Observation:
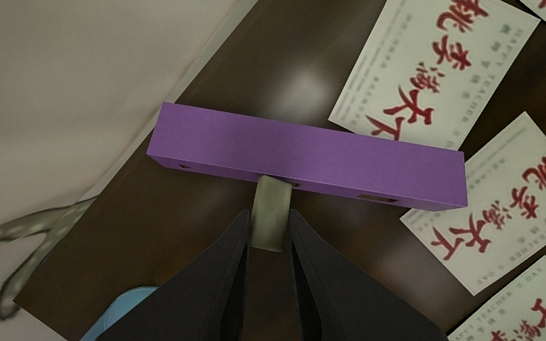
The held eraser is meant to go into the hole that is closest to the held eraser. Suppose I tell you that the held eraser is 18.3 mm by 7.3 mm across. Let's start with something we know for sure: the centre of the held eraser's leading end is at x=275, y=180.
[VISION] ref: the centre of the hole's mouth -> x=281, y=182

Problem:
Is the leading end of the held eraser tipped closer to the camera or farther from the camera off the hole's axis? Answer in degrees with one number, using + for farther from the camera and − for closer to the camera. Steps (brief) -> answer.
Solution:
If it were straight, the held eraser would be seen about 76° from end-on
It's seen about 70° from end-on
Its back end leans 76 - 70 = 6° closer to the camera, so its leading end points farther from the camera
=> 6
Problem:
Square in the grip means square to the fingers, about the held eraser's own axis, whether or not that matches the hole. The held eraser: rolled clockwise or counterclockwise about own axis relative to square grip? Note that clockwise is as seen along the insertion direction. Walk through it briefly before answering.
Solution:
Across its leading end, its midline runs from x=261, y=175 to x=289, y=185
Square in the fingers, that would run from x=259, y=177 to x=292, y=183
So it's rolled about 27° clockwise
=> Clockwise
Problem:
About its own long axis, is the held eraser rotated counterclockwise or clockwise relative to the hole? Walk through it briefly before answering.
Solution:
Across its leading end, its midline runs from x=261, y=175 to x=289, y=185
Matched to the hole, that would run from x=259, y=177 to x=292, y=183
So it's rolled about 24° clockwise
=> Clockwise
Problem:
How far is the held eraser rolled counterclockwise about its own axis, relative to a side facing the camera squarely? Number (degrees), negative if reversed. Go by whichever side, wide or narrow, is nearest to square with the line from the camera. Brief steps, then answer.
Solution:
Across its leading end, its midline runs from x=261, y=175 to x=289, y=185
Square to the camera, that would run from x=259, y=177 to x=292, y=183
So it's rolled about 26° clockwise
=> -26
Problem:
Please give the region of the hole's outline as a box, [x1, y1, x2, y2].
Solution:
[264, 177, 299, 187]
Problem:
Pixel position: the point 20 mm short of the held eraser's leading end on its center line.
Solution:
x=269, y=216
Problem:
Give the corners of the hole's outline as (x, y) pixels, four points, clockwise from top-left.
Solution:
x=264, y=177, x=299, y=183, x=297, y=187, x=264, y=181
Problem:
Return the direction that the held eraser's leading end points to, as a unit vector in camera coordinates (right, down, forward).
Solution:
[0.16, -0.91, 0.37]
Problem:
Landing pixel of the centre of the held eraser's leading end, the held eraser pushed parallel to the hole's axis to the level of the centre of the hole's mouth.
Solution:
x=276, y=178
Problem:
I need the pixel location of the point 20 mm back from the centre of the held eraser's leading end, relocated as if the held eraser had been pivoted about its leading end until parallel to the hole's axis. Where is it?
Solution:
x=270, y=217
